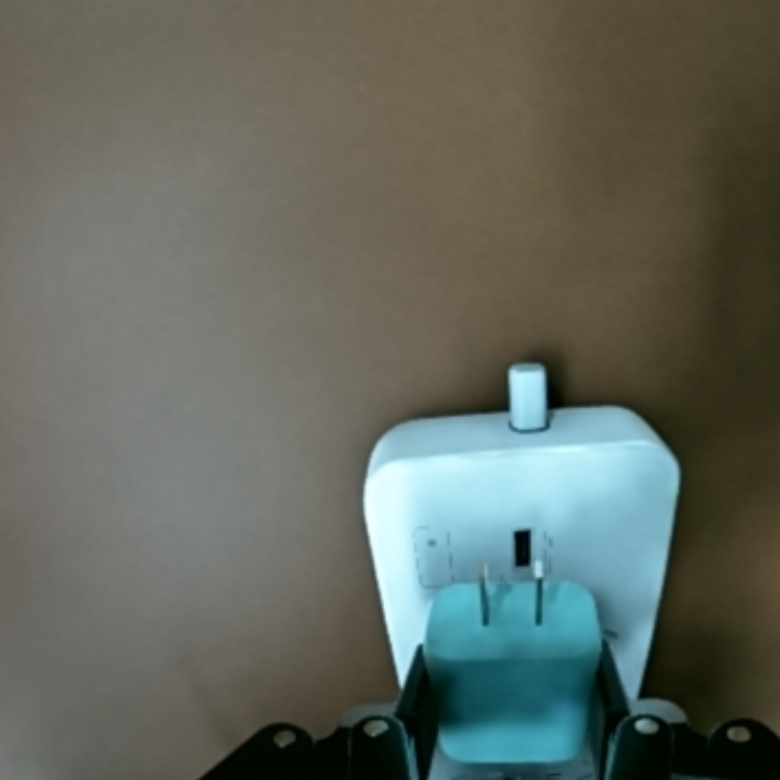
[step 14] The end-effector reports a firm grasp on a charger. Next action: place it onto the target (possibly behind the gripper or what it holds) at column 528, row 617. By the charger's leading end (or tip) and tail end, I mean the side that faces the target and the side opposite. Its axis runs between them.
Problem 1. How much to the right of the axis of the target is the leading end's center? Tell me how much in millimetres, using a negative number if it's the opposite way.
-5.8
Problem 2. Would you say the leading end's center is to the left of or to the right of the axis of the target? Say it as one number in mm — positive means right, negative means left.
-5.8
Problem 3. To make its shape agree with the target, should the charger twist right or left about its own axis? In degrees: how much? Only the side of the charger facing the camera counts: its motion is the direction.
0°
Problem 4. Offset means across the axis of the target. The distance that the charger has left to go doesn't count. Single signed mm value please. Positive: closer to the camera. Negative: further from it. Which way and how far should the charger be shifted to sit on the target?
-4.6
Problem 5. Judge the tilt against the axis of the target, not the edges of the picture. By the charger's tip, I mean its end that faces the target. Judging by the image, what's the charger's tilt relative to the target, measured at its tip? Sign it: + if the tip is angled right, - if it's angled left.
7°
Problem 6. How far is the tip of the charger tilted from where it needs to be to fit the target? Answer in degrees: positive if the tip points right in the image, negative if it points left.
+7°
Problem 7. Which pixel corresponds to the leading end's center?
[513, 638]
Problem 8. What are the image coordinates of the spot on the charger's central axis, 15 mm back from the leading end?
[512, 677]
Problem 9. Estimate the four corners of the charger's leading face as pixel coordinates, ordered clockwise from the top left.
[445, 581], [577, 578], [569, 685], [458, 686]
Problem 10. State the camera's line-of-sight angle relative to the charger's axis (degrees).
44
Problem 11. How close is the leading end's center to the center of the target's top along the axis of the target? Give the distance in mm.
11.9 mm
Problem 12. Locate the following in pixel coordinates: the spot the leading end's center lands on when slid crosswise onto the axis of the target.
[534, 644]
